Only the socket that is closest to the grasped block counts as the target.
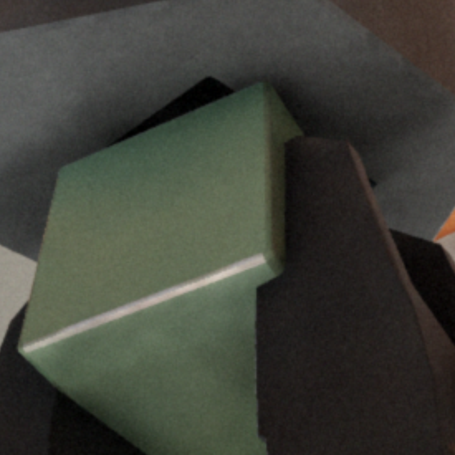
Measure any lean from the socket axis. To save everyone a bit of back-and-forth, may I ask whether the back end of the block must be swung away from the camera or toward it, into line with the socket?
Away

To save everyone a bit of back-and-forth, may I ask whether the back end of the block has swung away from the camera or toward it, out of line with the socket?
Toward

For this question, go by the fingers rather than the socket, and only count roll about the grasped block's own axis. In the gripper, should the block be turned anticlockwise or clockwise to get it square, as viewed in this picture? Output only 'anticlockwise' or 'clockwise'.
anticlockwise

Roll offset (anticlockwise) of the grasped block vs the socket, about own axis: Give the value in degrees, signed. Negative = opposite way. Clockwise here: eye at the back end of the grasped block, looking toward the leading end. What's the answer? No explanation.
-18

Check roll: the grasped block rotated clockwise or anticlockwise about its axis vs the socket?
clockwise

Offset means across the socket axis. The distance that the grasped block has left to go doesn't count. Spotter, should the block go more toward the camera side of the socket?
No

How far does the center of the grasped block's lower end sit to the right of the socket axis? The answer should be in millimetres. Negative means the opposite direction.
0.6

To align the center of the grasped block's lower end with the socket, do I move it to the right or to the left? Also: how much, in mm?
left, 0.6 mm

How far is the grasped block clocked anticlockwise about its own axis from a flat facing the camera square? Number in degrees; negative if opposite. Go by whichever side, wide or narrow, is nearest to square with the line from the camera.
31

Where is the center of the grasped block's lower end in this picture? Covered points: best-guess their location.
x=219, y=201

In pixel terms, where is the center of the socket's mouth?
x=216, y=184

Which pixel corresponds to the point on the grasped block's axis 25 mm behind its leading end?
x=213, y=362

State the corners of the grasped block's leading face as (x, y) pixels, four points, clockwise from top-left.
x=57, y=166, x=268, y=75, x=372, y=234, x=178, y=307

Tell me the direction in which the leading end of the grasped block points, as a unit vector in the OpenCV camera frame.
[-0.02, -0.58, 0.81]

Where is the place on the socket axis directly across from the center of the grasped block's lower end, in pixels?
x=214, y=212

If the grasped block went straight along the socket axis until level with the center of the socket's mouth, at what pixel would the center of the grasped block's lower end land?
x=220, y=173

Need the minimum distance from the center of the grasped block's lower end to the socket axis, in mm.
2.6 mm
